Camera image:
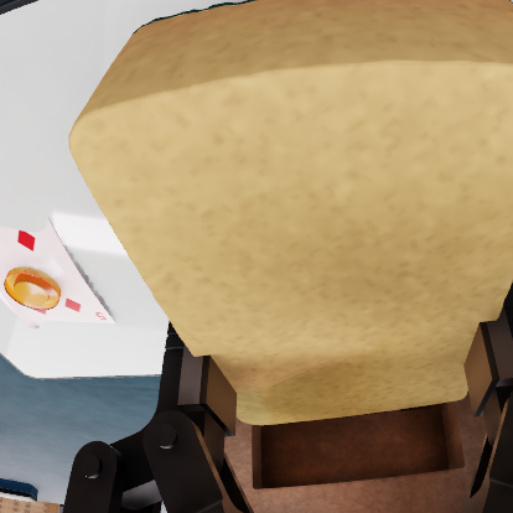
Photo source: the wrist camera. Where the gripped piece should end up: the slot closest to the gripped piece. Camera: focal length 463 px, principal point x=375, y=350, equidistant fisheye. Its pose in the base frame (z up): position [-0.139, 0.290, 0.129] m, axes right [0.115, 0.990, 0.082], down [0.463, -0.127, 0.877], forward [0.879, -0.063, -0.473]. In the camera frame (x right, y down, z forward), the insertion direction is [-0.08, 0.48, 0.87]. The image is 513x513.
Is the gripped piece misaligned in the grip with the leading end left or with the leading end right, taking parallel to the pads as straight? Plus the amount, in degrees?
0 deg

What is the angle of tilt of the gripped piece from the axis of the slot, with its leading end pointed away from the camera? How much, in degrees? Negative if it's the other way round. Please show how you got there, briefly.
If it were straight, the gripped piece would be seen about 26° from end-on
It's seen about 25° from end-on
Its rear end leans 26 - 25 = 1° towards the camera, so its leading end points away from the camera
Answer: 1

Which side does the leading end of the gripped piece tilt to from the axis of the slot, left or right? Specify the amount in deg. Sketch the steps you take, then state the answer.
Leading end at x=352, y=373
50 mm back along its center line: x=342, y=281
If it were straight, that would be at x=360, y=278
The difference has a component of 17.1 px left
At about 4.36 px/mm, that's 17.1 / 4.36 = 3.9 mm
Its rear end leans asin(3.9 / 50) = 4° that way, so its leading end points right
Answer: 4 deg right

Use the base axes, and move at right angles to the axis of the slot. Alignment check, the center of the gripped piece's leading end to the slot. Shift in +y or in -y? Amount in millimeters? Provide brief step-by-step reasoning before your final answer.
Move right ≈ 4.0 mm, along [0.19, 0.97, 0.16]
Move away from the camera ≈ -15.8 mm, along [0.03, 0.16, -0.99]
y: 4.0 × 0.97 + -15.8 × 0.16 = 1.4 mm
Answer: 1.4 mm +y

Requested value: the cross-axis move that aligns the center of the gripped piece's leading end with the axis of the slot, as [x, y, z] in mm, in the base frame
[0.3, 1.3, 16.2]

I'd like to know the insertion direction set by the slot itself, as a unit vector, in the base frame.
[0.98, -0.19, 0.00]

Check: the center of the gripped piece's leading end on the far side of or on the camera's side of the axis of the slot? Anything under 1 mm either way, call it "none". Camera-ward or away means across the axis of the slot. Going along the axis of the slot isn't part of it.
Far side

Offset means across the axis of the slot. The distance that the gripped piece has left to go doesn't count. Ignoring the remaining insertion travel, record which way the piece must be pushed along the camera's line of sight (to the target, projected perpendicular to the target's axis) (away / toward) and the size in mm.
Toward, 15.8 mm
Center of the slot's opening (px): x=357, y=436
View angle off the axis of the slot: 18 deg
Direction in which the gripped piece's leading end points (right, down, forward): [0.00, 0.46, 0.89]
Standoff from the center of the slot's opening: 15.8 mm
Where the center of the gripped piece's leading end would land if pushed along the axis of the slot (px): x=350, y=392
